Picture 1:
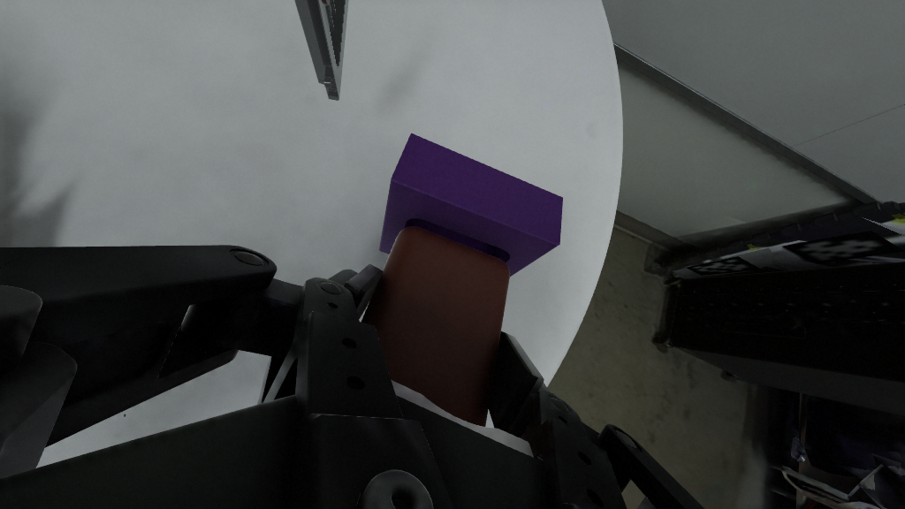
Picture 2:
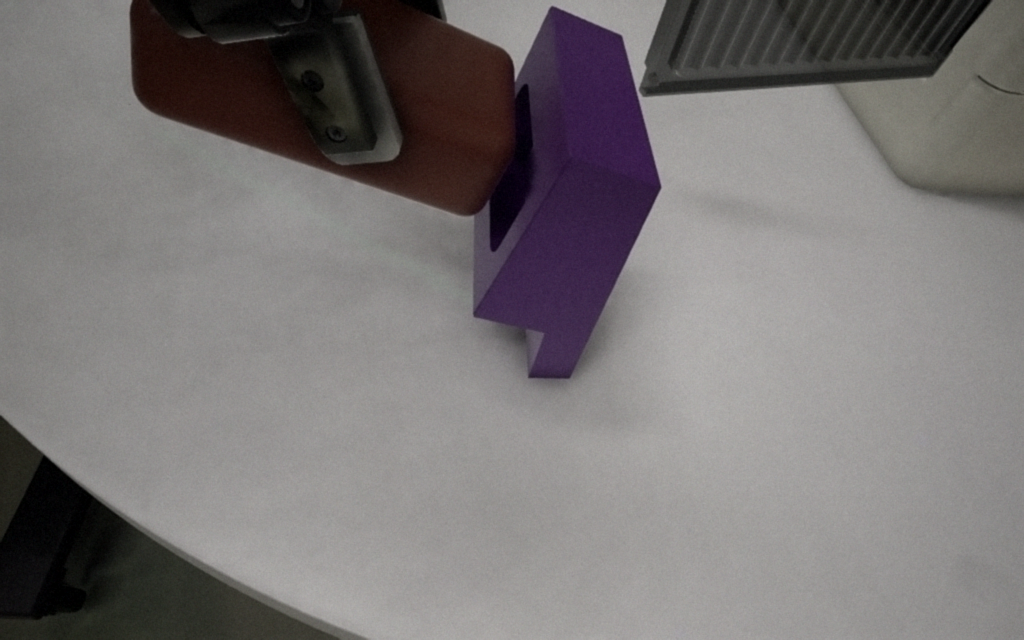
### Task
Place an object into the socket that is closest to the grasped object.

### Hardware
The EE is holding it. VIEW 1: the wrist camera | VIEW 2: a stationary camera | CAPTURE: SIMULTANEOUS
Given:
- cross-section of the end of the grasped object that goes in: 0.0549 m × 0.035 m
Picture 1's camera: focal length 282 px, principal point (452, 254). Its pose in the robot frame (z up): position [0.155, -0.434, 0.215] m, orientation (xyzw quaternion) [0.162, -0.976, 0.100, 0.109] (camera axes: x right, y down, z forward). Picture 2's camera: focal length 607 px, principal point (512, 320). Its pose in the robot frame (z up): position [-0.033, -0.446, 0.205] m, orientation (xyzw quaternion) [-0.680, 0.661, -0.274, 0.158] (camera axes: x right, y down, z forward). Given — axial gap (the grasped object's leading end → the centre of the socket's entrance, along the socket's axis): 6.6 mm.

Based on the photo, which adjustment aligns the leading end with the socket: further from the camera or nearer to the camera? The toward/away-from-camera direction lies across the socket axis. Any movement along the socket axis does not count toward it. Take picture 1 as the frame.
Further
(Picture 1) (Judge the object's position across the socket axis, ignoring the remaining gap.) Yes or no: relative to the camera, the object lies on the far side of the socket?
No
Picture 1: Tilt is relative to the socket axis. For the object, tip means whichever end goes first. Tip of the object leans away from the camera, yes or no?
Yes
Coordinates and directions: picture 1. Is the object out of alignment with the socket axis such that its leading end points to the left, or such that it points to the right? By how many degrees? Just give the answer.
1° right
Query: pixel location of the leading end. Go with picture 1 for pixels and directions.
(452, 253)
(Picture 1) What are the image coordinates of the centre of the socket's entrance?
(453, 249)
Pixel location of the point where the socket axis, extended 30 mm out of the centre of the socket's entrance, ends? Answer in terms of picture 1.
(439, 302)
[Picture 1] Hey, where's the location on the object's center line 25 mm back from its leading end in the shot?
(438, 299)
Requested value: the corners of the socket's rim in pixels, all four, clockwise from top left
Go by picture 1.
(408, 214), (516, 254), (486, 276), (398, 245)
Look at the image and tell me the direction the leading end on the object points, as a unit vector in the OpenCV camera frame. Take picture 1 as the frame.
[0.24, -0.84, 0.49]
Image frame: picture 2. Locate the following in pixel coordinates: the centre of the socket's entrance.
(509, 166)
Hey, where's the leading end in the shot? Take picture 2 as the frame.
(500, 138)
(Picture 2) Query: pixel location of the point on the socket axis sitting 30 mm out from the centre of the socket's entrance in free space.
(422, 138)
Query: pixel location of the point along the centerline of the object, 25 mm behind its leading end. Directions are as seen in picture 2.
(426, 109)
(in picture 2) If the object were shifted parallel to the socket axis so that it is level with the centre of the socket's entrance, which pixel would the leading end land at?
(518, 144)
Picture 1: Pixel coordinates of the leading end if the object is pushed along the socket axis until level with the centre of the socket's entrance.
(454, 242)
